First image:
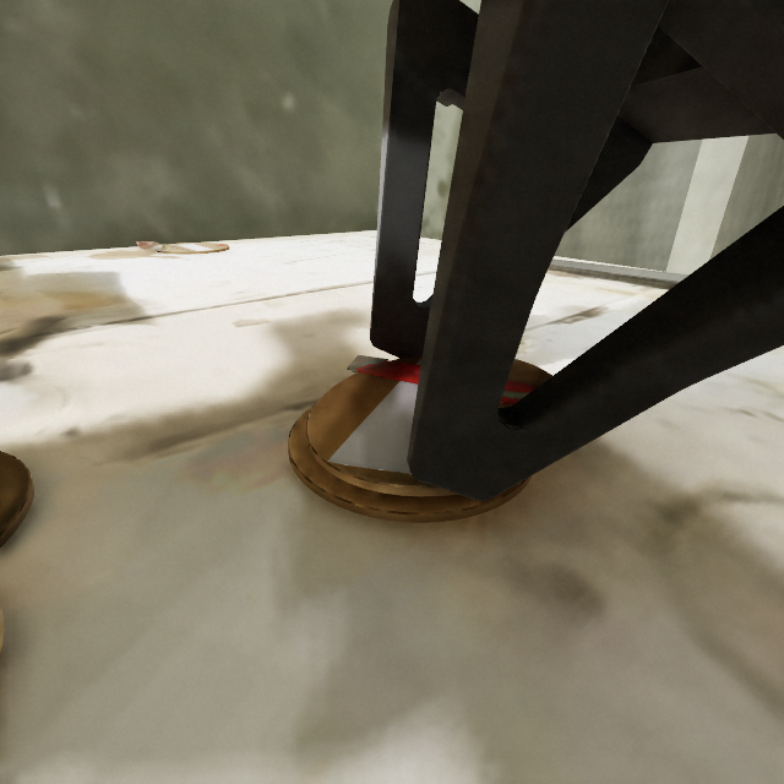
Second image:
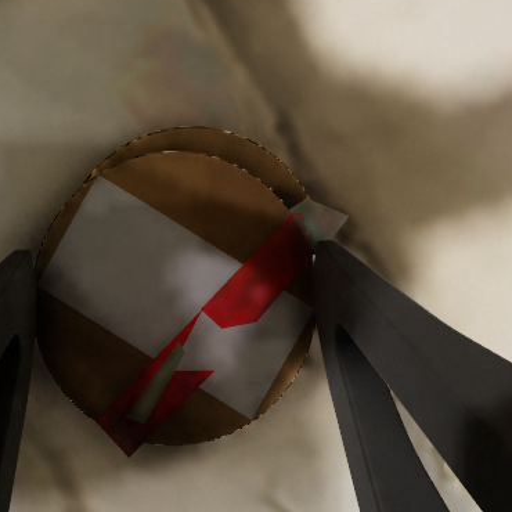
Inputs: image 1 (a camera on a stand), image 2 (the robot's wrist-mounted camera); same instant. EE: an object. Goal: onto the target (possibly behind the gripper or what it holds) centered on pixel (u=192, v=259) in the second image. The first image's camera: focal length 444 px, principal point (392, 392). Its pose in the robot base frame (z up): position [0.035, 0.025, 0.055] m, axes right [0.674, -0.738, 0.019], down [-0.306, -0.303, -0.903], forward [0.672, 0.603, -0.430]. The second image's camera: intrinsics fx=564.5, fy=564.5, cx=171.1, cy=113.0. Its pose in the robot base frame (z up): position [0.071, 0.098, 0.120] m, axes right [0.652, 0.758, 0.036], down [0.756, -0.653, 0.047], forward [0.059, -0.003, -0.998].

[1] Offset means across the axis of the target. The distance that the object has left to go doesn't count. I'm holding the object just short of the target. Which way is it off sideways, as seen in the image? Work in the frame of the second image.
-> Left.
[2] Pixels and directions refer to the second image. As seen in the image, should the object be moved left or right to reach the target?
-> Right
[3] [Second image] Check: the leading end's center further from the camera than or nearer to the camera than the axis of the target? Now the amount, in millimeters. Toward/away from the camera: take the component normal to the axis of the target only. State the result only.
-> further, 3.7 mm
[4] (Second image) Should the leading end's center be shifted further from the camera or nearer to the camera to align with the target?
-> nearer
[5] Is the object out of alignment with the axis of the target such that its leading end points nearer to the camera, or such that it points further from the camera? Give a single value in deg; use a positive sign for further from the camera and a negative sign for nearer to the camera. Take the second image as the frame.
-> 9
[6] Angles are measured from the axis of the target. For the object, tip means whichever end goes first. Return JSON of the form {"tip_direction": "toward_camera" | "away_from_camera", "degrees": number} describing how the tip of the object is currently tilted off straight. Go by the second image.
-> {"tip_direction": "away_from_camera", "degrees": 9}
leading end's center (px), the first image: (435, 410)
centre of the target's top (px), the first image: (411, 431)
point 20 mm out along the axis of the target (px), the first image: (415, 349)
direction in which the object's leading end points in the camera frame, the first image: [0.13, 0.88, 0.45]
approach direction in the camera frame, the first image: [-0.02, 0.90, 0.43]
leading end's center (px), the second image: (175, 292)
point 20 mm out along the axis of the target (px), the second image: (200, 293)
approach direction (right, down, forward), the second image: [-0.04, -0.05, 1.00]
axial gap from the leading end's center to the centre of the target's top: 7.3 mm
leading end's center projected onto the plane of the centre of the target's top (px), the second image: (173, 280)
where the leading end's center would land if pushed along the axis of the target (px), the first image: (433, 439)
